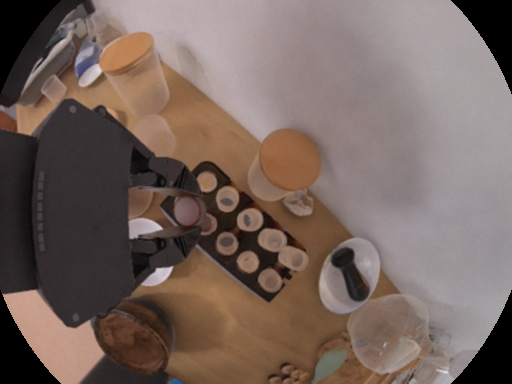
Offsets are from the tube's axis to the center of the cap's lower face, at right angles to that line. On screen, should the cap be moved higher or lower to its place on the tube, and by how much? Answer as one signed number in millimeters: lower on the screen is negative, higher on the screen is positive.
-13.1 mm
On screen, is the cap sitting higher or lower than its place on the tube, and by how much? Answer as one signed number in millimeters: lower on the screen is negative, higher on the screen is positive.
+13.1 mm
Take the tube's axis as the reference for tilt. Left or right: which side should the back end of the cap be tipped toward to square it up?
Right
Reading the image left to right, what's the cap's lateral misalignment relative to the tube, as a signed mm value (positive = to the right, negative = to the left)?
-7.4 mm
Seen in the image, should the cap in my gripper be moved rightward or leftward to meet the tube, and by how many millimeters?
Rightward, 7.4 mm
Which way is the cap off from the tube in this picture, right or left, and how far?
Left, 7.4 mm
